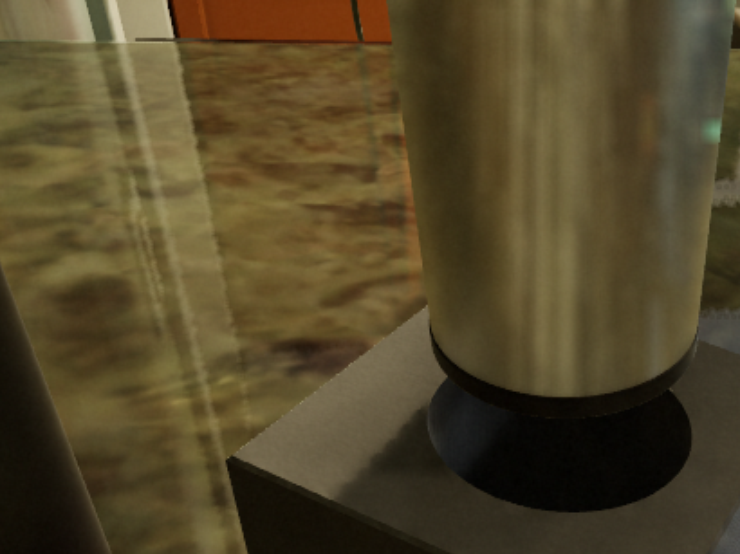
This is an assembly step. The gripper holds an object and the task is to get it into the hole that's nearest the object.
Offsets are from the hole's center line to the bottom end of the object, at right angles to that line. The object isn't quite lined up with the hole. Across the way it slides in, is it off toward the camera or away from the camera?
away
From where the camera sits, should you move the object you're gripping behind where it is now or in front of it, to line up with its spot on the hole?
In front
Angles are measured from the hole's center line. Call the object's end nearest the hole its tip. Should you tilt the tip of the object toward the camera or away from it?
toward
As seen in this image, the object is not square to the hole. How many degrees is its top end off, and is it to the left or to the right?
5 degrees, to the left
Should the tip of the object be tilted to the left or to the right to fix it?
The tip should be tilted to the left.
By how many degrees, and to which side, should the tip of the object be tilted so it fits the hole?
5° to the left
